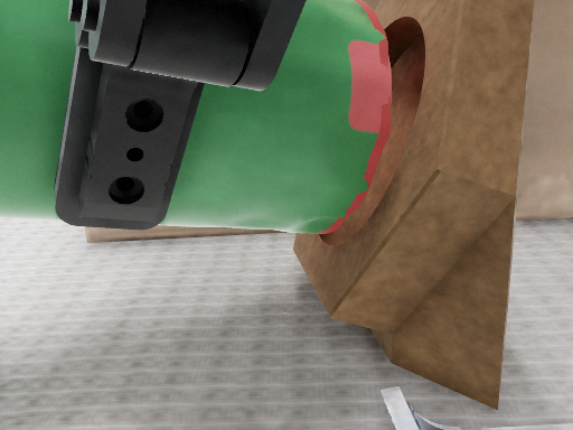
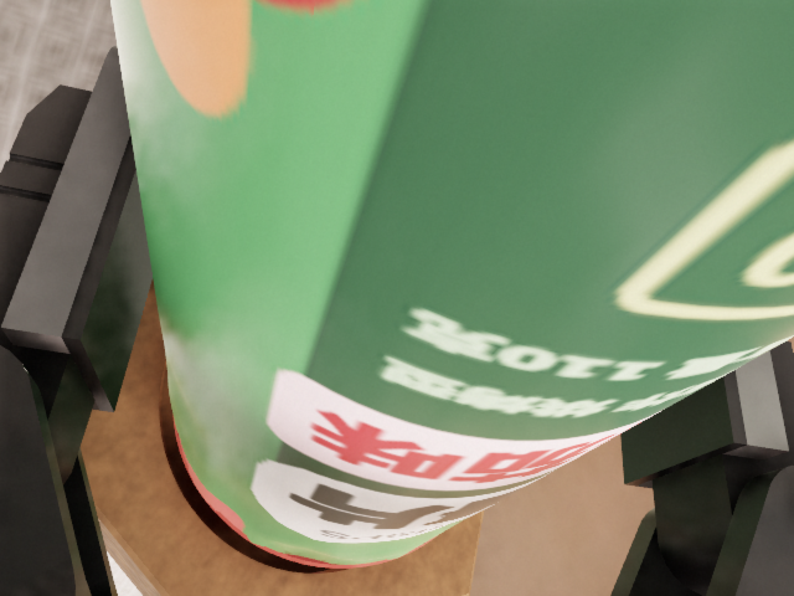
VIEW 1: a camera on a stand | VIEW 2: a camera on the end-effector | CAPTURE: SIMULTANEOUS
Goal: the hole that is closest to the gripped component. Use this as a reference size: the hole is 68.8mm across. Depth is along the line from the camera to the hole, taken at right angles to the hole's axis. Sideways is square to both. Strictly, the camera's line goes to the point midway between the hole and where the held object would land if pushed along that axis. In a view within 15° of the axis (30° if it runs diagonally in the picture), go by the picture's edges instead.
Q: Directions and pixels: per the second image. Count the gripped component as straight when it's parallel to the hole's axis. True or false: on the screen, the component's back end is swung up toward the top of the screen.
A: True

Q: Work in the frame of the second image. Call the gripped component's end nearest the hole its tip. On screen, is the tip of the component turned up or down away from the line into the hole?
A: down

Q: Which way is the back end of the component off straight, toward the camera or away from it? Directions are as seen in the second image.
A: Toward the camera, by 11°.
